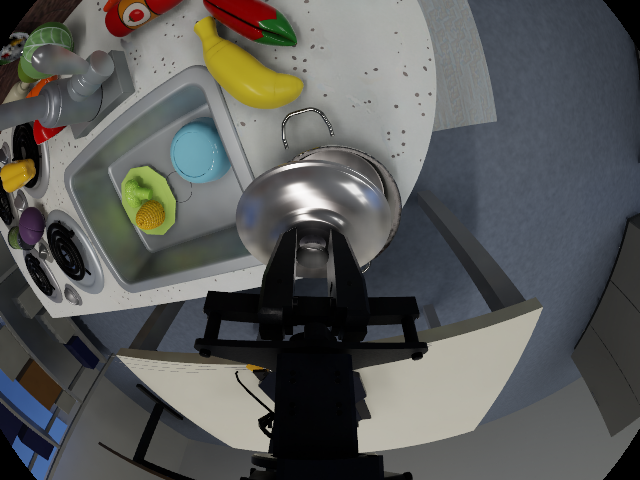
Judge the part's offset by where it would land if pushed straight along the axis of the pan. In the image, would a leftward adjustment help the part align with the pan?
No
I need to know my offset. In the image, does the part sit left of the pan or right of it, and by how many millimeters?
Left of it, 13 mm
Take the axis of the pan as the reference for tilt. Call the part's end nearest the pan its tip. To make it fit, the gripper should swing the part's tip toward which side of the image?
Right
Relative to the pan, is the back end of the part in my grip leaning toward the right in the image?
Yes
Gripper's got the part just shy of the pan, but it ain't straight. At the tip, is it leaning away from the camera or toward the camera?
Toward
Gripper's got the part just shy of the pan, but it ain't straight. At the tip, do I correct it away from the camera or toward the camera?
Away
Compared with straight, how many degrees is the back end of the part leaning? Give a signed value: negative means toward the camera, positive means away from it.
+15.6°
